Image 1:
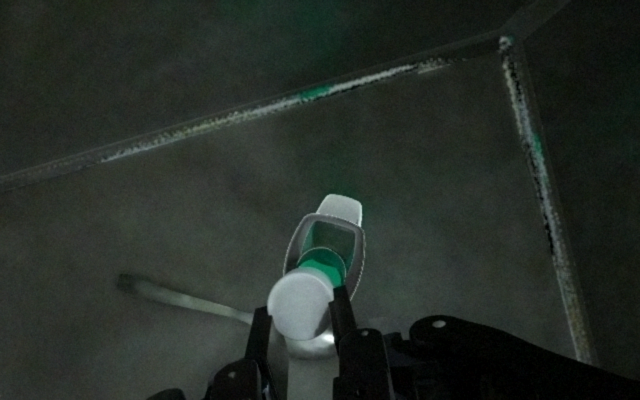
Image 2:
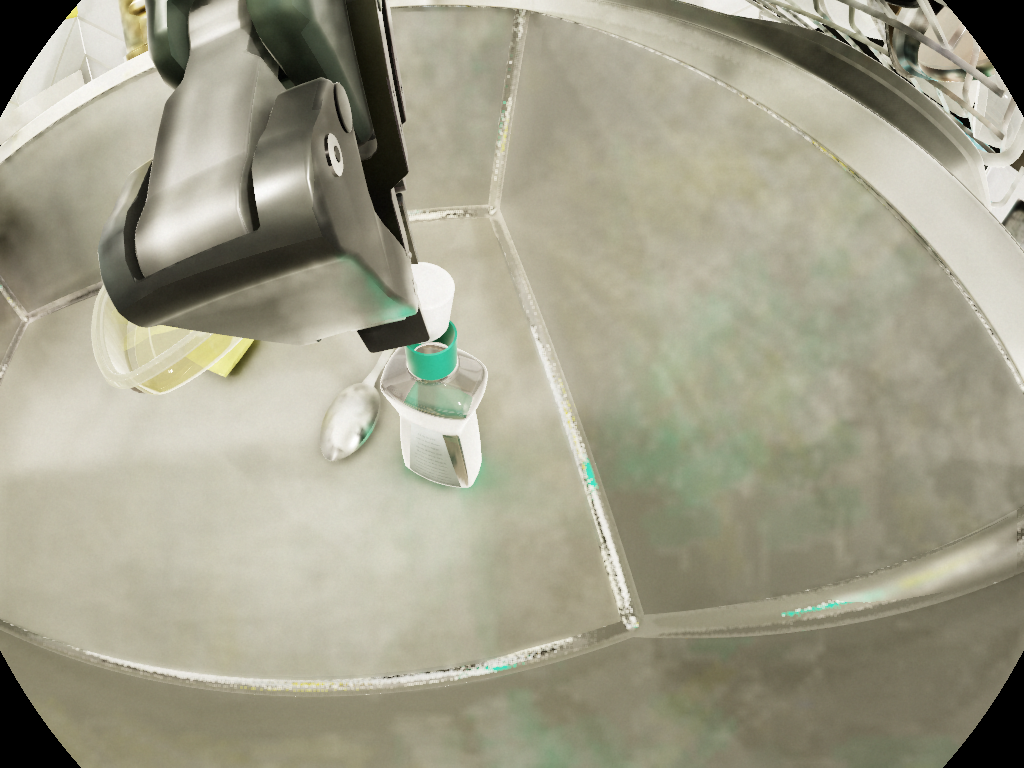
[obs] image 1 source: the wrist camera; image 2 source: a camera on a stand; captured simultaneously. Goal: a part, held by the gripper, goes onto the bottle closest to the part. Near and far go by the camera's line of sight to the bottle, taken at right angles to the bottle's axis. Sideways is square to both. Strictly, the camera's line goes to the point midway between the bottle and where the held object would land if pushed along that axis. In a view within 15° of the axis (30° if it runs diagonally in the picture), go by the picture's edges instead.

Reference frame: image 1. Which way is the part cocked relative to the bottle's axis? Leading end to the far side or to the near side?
far side
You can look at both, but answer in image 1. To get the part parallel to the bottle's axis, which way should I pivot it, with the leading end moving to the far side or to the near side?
near side
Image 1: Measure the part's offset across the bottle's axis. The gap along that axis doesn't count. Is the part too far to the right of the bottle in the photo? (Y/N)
N
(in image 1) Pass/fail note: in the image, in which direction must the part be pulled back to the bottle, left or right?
Right
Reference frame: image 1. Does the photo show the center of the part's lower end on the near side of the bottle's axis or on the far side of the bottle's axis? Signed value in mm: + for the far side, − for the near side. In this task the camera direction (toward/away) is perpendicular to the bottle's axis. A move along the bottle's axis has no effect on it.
+6
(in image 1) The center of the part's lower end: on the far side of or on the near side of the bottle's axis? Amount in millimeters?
6 mm to the far side
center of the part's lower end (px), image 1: (306, 297)
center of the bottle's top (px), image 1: (317, 282)
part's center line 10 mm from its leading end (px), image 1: (303, 302)
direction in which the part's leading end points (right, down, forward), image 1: [0.08, 0.04, 1.00]
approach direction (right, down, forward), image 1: [0.09, -0.09, 0.99]
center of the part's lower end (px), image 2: (417, 318)
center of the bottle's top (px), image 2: (429, 334)
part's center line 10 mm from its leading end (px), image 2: (419, 300)
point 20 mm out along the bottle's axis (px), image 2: (427, 294)
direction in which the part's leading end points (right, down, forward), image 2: [-0.24, 0.53, 0.82]
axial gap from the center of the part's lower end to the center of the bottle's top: 4 mm
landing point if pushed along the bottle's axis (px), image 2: (418, 325)
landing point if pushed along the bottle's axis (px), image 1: (307, 295)
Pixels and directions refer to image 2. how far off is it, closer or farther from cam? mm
farther, 5 mm
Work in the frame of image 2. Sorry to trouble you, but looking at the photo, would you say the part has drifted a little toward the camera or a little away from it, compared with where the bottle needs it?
away
